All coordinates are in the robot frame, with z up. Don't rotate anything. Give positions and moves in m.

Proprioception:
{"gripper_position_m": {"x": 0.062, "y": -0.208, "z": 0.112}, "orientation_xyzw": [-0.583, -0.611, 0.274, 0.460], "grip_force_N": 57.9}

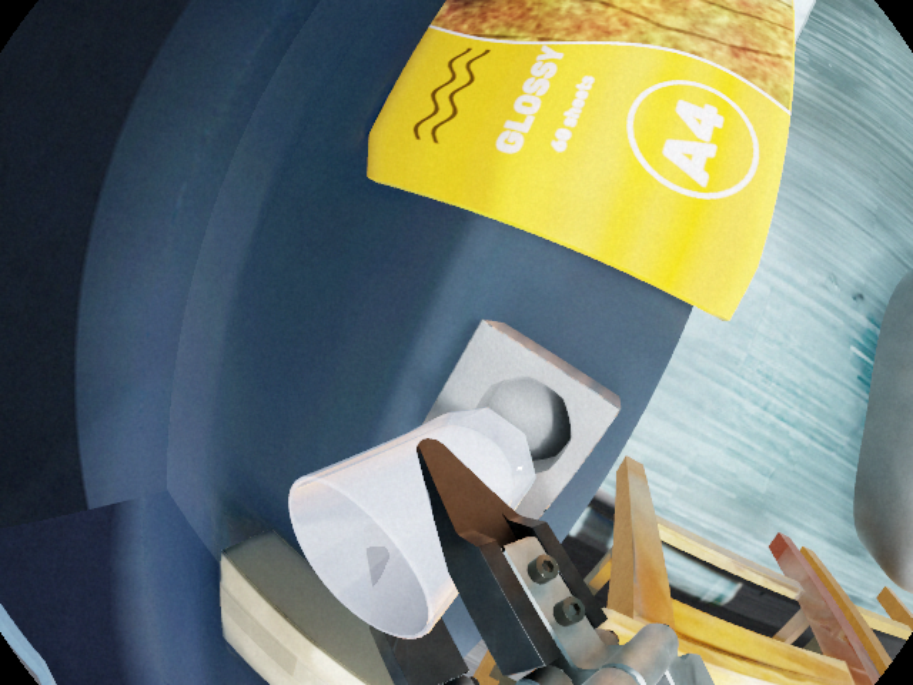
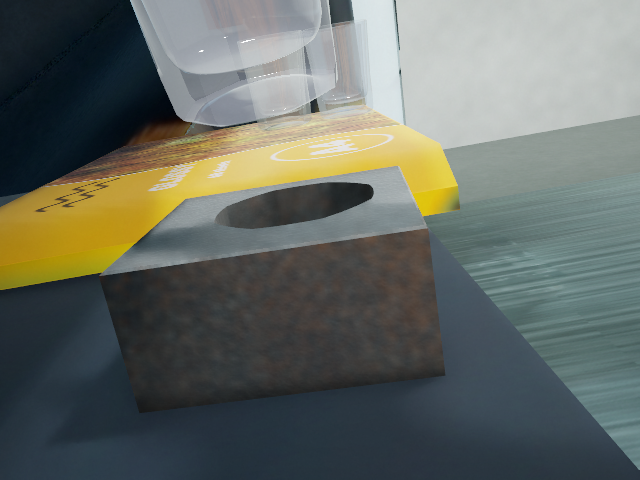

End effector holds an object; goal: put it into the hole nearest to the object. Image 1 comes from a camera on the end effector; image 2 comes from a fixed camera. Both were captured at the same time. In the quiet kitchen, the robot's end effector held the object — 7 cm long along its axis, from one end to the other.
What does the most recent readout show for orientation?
[-0.583, -0.611, 0.274, 0.460]
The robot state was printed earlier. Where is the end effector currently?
{"x": 0.062, "y": -0.208, "z": 0.112}
